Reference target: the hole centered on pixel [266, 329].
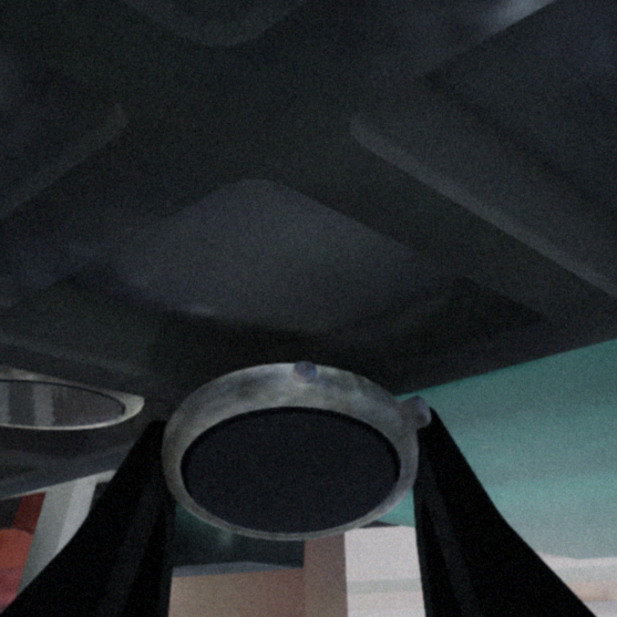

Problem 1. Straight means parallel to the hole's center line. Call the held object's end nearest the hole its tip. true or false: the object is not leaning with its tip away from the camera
false
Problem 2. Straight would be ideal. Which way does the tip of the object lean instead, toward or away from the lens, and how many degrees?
Away from the lens, 24°
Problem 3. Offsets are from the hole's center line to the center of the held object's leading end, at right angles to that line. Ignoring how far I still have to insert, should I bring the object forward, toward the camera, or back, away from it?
I should bring it forward.
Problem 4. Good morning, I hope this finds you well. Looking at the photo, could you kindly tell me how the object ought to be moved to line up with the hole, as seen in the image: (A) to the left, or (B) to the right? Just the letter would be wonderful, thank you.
A
